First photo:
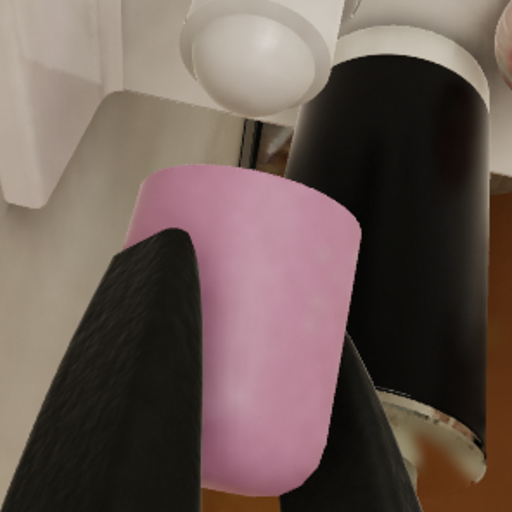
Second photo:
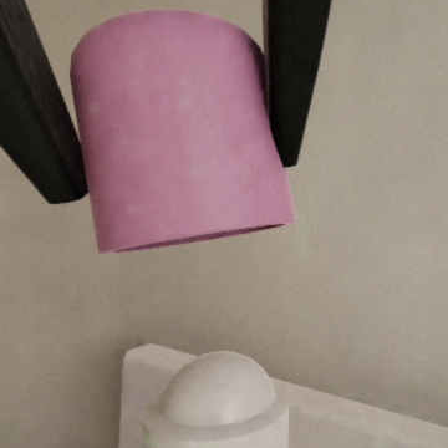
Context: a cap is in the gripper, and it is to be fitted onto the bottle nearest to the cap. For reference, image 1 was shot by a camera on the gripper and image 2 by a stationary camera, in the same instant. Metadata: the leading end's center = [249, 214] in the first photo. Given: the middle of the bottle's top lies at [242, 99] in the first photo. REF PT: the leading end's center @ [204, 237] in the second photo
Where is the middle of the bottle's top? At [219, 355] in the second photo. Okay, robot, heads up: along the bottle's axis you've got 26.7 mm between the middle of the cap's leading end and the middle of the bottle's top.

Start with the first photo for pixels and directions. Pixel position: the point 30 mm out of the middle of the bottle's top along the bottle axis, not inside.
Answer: [204, 229]
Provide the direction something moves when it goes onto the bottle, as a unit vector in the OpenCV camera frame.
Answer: [0.20, -0.74, 0.64]
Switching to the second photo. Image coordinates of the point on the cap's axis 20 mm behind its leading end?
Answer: [187, 139]
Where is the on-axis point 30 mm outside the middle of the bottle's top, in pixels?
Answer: [221, 218]
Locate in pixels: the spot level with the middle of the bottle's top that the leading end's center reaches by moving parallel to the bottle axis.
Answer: [202, 367]
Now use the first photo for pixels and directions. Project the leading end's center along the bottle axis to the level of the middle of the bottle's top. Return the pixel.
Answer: [278, 98]
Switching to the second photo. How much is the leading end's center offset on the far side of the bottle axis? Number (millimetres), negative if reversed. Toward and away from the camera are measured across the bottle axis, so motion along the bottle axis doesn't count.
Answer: -6
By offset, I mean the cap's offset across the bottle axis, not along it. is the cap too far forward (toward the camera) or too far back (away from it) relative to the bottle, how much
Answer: too far forward, 6 mm
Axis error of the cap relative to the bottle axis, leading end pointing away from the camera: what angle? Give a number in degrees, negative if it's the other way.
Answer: -10
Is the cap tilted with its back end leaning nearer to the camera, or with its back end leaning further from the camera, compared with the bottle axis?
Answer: further
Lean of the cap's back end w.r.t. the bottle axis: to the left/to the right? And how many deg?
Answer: 10° left
